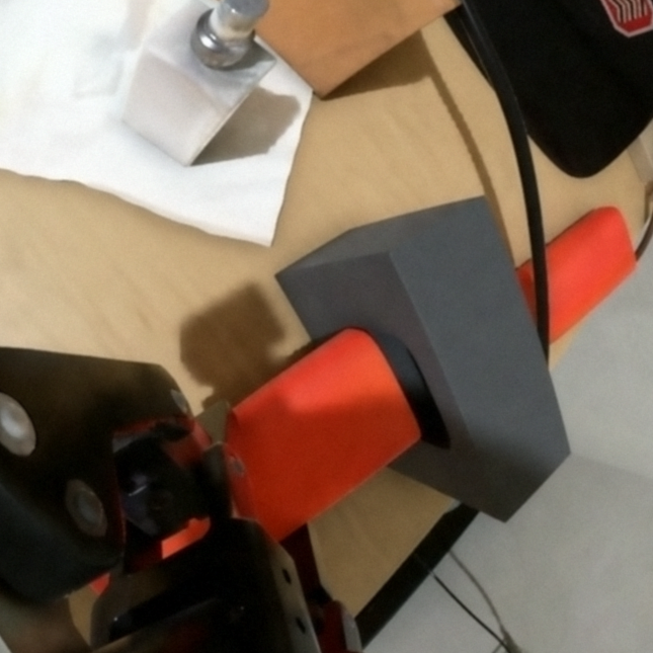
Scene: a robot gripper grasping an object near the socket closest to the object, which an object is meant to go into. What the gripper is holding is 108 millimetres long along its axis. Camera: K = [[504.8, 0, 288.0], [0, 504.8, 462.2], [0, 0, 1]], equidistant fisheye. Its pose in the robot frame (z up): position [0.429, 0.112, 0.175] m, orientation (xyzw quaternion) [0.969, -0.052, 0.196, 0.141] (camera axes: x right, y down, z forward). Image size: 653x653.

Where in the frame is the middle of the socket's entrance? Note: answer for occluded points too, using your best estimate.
(410, 392)
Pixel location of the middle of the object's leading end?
(384, 383)
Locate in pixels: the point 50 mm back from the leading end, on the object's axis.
(254, 479)
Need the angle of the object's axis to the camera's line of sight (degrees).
69°
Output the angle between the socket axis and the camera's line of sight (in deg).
64°
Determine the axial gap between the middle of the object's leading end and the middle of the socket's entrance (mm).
2.6 mm
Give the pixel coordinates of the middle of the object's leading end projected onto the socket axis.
(404, 397)
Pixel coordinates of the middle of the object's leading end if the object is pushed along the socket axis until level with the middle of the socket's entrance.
(390, 379)
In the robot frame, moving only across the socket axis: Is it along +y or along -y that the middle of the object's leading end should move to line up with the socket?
-y
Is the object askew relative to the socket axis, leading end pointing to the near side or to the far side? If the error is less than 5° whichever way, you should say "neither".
neither
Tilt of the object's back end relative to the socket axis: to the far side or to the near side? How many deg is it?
far side, 4°
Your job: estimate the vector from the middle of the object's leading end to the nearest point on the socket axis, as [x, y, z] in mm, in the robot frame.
[1.9, -3.4, 7.9]
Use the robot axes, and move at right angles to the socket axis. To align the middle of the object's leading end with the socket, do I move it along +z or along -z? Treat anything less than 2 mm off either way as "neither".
+z
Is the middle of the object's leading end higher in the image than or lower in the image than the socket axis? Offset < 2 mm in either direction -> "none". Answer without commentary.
higher
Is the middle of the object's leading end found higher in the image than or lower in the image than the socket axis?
higher
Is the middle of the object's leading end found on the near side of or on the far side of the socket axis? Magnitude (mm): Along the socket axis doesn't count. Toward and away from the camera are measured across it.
far side, 5.3 mm
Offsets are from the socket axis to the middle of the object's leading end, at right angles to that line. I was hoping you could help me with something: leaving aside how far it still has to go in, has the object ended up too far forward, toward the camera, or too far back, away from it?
back
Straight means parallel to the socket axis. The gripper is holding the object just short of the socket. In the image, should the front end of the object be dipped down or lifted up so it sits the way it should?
up
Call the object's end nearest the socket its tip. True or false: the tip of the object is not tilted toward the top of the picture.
True
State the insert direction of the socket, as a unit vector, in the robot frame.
[0.87, 0.49, 0.00]
